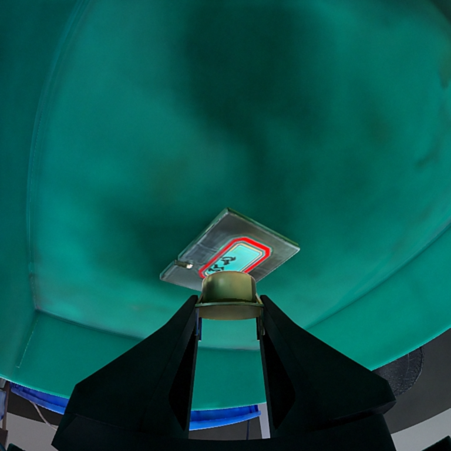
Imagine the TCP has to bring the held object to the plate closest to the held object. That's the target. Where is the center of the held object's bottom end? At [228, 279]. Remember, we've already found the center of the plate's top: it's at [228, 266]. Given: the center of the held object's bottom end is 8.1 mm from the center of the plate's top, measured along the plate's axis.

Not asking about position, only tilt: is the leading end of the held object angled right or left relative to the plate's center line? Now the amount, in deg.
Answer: right, 8°

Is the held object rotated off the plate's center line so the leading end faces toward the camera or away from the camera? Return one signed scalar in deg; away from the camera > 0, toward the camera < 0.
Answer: -8

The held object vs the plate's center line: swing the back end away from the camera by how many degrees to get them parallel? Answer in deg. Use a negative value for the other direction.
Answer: -8

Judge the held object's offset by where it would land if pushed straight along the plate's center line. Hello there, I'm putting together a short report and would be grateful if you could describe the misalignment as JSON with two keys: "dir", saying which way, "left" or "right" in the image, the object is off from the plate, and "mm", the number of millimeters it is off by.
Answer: {"dir": "left", "mm": 1}

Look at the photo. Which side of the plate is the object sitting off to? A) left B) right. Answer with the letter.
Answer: A

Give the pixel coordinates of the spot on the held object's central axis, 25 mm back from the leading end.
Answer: [229, 329]

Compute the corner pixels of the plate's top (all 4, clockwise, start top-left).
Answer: [223, 208], [302, 248], [232, 300], [159, 280]

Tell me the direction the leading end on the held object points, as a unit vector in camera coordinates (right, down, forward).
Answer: [0.00, -0.80, 0.60]

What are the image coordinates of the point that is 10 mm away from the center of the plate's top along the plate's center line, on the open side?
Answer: [231, 282]

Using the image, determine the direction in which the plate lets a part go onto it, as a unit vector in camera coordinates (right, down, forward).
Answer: [-0.12, -0.70, 0.71]

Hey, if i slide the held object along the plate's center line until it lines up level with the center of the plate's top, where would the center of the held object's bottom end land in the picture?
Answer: [226, 266]

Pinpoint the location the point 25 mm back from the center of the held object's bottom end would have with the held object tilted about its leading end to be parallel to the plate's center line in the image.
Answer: [236, 326]
